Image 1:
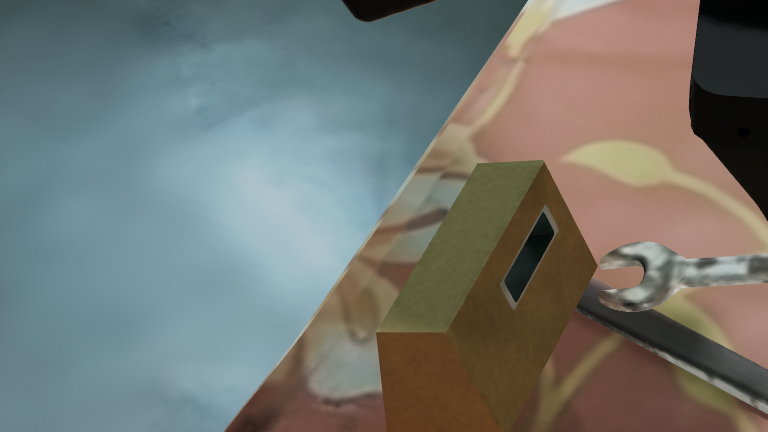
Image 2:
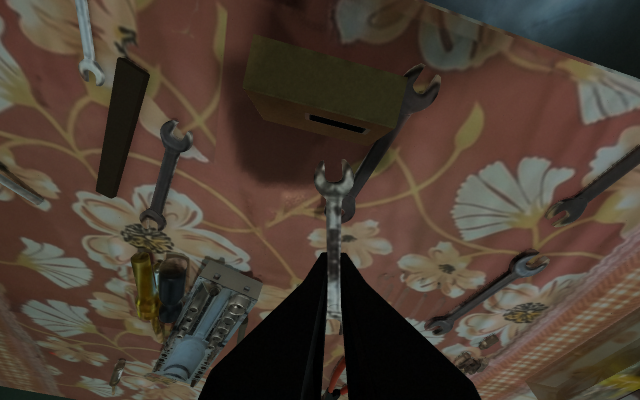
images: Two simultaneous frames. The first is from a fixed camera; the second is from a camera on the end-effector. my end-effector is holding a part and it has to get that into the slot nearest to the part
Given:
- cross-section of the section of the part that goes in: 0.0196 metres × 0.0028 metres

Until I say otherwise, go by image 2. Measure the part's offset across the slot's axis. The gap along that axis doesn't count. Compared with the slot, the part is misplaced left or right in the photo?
Right

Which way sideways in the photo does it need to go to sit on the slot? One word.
left

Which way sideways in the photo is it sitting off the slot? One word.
right

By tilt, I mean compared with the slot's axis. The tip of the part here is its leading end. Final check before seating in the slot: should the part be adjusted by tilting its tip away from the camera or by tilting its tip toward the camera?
It should be adjusted by tilting its tip 11° away from the camera.

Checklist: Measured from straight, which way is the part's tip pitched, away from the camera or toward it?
The tip is pitched 11° toward the camera.

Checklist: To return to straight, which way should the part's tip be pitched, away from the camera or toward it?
The tip should be pitched 11° away from the camera.

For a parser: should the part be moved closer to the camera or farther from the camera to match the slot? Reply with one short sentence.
It should be moved closer to the camera.

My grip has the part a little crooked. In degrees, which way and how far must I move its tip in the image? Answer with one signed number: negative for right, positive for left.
-13°

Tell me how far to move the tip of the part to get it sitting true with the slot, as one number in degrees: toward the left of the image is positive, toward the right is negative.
-13°

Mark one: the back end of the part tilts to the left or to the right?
right
